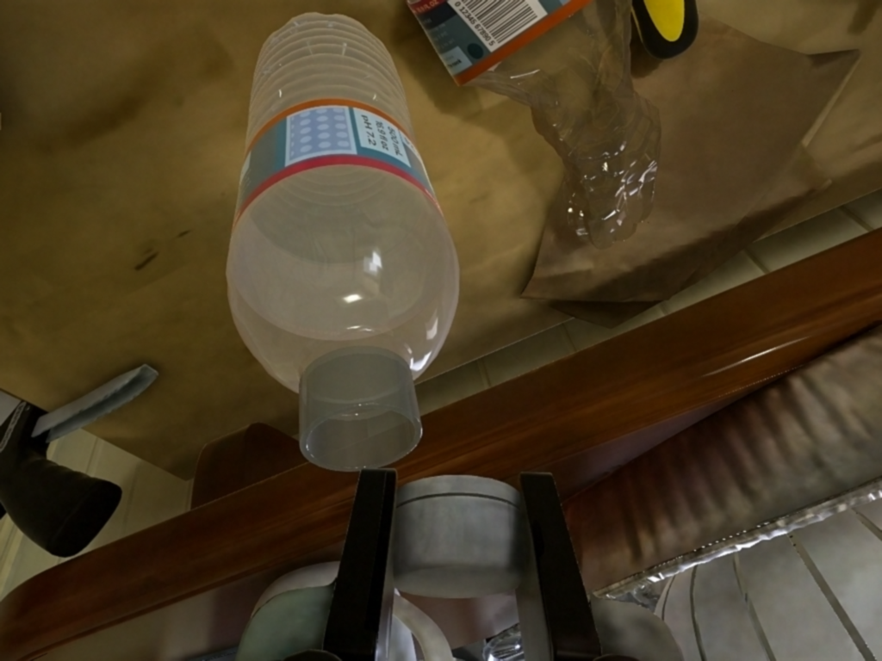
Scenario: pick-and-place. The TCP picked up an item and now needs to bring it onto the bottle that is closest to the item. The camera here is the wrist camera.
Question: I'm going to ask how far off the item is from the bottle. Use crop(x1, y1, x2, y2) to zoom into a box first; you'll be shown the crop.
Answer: crop(170, 171, 660, 661)
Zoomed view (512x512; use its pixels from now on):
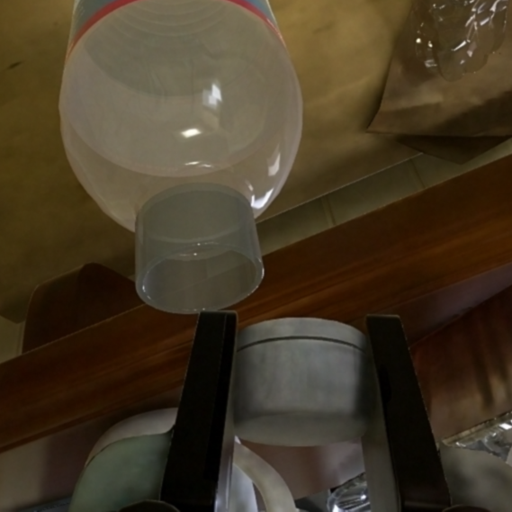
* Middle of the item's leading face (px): (298, 344)
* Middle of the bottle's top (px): (201, 282)
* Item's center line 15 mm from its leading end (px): (299, 429)
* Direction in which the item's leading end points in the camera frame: [0.00, -0.77, 0.63]
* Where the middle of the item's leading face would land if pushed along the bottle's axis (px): (283, 275)

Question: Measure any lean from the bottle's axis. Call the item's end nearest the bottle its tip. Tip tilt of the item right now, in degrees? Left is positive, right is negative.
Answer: -11°

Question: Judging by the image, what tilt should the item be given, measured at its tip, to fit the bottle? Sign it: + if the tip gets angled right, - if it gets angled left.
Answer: -11°

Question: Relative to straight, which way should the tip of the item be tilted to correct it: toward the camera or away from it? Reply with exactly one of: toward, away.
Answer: away

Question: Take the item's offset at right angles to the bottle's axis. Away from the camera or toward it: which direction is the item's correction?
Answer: Toward the camera.

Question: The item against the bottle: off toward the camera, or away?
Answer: away
